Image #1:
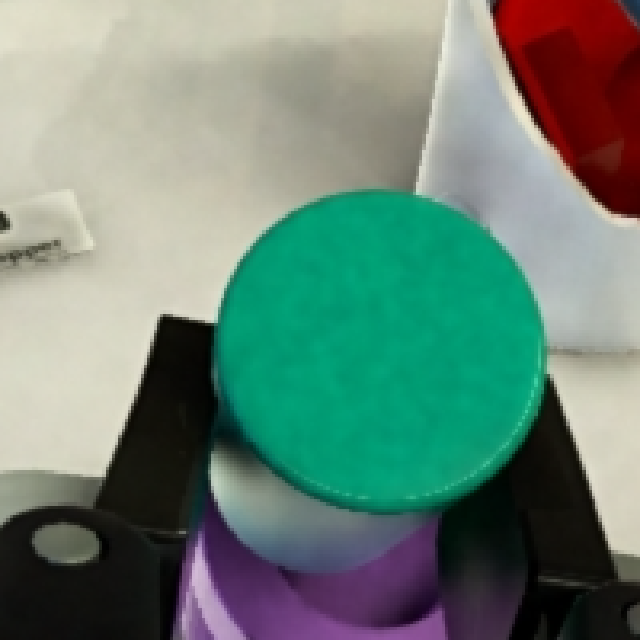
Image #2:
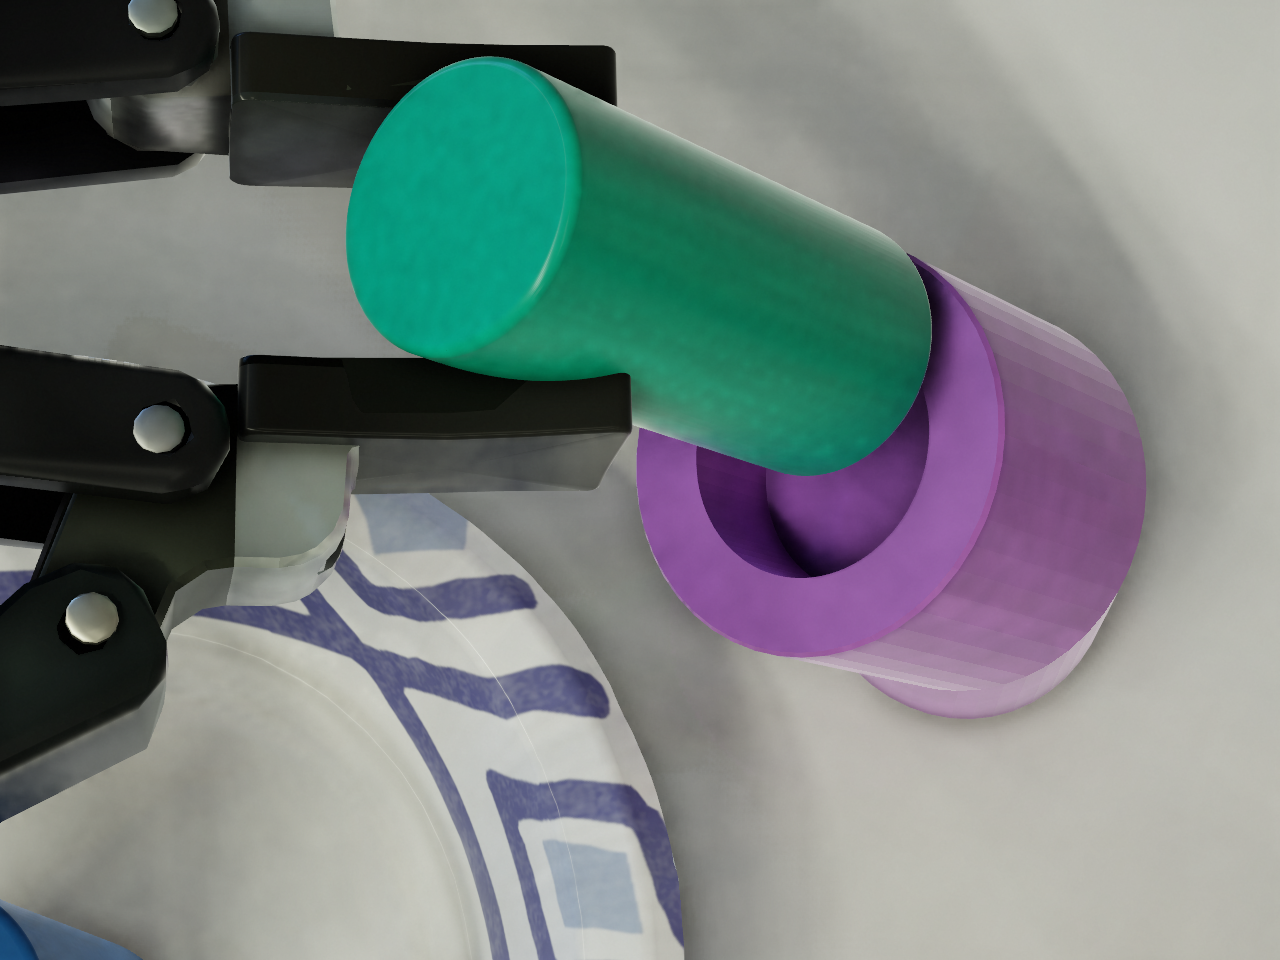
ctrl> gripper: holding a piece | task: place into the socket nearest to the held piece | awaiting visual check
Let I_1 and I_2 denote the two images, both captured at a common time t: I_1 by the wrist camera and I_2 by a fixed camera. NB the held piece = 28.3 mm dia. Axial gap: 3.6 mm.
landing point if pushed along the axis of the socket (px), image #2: [840, 356]
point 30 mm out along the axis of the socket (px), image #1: [424, 468]
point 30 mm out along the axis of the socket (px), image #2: [658, 392]
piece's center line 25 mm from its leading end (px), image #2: [687, 295]
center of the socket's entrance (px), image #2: [809, 444]
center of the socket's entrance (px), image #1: [377, 518]
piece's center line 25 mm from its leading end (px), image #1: [339, 428]
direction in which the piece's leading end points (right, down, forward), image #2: [0.61, 0.18, 0.77]
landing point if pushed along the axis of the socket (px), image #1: [315, 472]
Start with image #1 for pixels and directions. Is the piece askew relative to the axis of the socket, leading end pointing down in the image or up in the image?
up
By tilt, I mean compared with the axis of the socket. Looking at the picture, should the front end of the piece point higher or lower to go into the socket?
lower
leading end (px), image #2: [824, 349]
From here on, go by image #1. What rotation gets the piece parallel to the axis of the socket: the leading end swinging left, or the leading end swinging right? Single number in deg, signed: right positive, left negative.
-2
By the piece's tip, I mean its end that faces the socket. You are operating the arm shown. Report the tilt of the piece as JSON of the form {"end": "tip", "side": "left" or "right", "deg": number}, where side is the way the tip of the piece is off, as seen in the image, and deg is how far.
{"end": "tip", "side": "right", "deg": 2}
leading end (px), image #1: [318, 466]
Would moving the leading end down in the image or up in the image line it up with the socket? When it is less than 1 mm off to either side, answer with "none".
down
